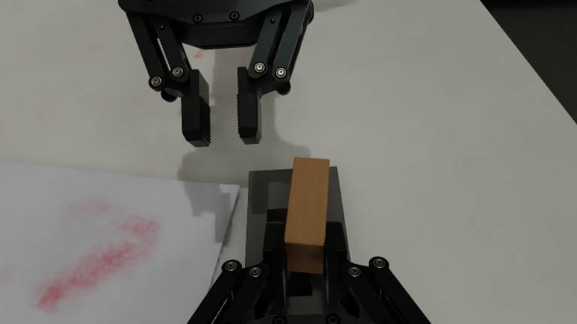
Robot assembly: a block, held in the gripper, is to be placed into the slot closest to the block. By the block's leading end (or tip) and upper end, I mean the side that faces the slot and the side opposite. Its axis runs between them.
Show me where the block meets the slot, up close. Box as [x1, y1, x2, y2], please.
[230, 150, 400, 320]
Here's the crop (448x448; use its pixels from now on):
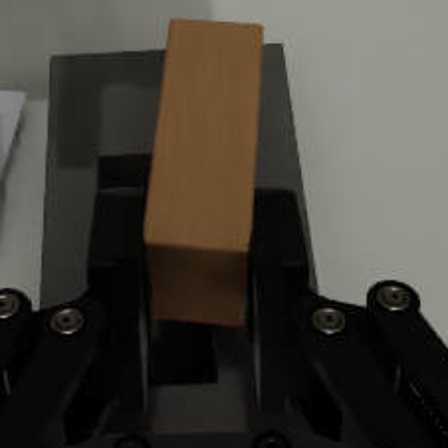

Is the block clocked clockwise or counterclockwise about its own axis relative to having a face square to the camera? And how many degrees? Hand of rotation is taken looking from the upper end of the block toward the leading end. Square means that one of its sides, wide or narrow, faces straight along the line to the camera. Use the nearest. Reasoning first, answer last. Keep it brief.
Across its leading end, its midline runs from (160, 205) to (249, 213)
Square to the camera, that would run from (159, 207) to (250, 210)
So it's rolled about 3° clockwise
=> clockwise, 3°

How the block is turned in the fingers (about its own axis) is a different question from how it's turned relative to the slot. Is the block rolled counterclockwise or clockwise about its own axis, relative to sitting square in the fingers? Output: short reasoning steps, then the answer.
Across its leading end, its midline runs from (160, 205) to (249, 213)
Square in the fingers, that would run from (159, 209) to (249, 208)
So it's rolled about 6° clockwise
=> clockwise

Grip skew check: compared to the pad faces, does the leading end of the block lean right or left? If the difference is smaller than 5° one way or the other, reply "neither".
neither

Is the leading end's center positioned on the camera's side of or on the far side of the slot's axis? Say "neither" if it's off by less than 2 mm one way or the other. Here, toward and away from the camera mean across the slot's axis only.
far side

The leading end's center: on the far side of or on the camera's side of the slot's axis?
far side

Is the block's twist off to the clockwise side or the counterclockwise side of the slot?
clockwise

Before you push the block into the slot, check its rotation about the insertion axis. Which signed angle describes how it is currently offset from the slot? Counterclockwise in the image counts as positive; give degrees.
-8°

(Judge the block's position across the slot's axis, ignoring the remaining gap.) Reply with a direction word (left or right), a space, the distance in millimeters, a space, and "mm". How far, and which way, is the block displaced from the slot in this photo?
right 10.6 mm

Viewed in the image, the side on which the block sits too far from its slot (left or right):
Right

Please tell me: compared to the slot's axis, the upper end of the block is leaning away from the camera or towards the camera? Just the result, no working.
towards

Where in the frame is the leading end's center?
(204, 209)

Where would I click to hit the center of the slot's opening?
(152, 260)

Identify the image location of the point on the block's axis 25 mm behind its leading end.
(206, 138)

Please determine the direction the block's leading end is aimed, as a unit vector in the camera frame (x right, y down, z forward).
[0.03, 0.61, 0.79]

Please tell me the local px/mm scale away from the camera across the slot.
4.6

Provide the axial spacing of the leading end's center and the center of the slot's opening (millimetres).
13.3 mm

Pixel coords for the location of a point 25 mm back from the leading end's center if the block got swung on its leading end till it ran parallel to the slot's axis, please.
(203, 133)

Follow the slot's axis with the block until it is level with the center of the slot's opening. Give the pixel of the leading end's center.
(205, 243)
